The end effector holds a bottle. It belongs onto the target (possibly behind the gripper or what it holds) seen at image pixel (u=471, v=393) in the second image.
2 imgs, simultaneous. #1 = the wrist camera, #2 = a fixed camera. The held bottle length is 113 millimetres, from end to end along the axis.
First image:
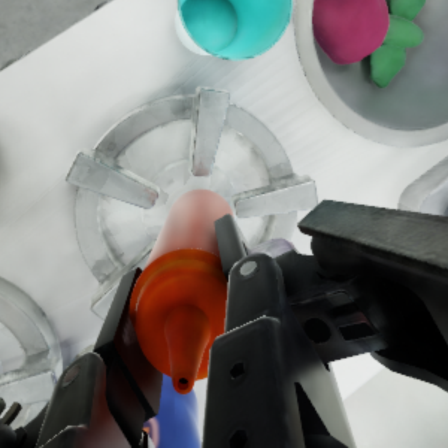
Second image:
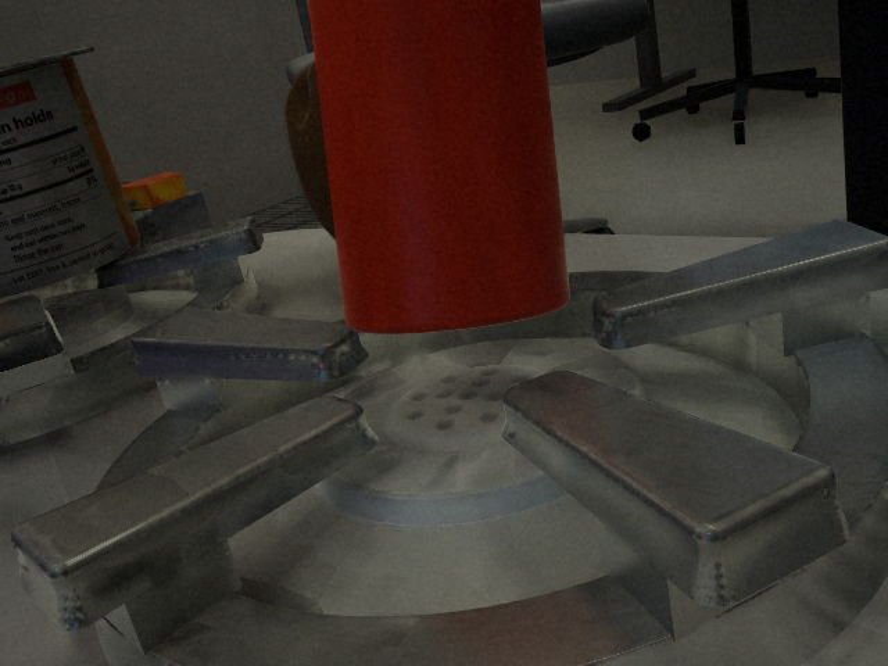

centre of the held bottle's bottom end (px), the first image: (200, 222)
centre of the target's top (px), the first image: (191, 211)
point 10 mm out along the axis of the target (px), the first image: (193, 218)
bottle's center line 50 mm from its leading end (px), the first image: (196, 261)
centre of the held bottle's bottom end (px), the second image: (458, 316)
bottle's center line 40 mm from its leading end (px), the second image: (429, 57)
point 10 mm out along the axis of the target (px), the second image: (460, 339)
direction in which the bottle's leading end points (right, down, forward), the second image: [0.11, 0.98, 0.14]
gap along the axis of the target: 0.0151 m
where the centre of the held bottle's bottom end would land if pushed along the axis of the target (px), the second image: (475, 400)
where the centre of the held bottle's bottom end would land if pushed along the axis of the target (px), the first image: (196, 211)
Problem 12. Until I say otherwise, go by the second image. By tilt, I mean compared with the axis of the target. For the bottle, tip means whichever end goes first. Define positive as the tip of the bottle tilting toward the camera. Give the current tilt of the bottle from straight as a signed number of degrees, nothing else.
13
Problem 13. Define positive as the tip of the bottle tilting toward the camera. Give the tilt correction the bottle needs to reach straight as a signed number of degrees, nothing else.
-13
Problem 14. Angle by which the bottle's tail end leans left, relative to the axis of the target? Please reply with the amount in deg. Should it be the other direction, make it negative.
-5
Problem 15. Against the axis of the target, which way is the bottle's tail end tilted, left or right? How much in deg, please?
right, 5°
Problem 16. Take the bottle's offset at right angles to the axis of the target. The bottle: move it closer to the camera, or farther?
Farther
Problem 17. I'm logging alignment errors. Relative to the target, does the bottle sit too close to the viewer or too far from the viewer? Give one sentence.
It sits too close to the viewer.
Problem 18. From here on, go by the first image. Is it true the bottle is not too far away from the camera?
No
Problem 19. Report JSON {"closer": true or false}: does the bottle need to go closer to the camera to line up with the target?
{"closer": true}
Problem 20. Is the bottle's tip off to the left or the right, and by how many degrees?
The right, 8°
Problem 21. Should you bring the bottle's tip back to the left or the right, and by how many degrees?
The left, 8°
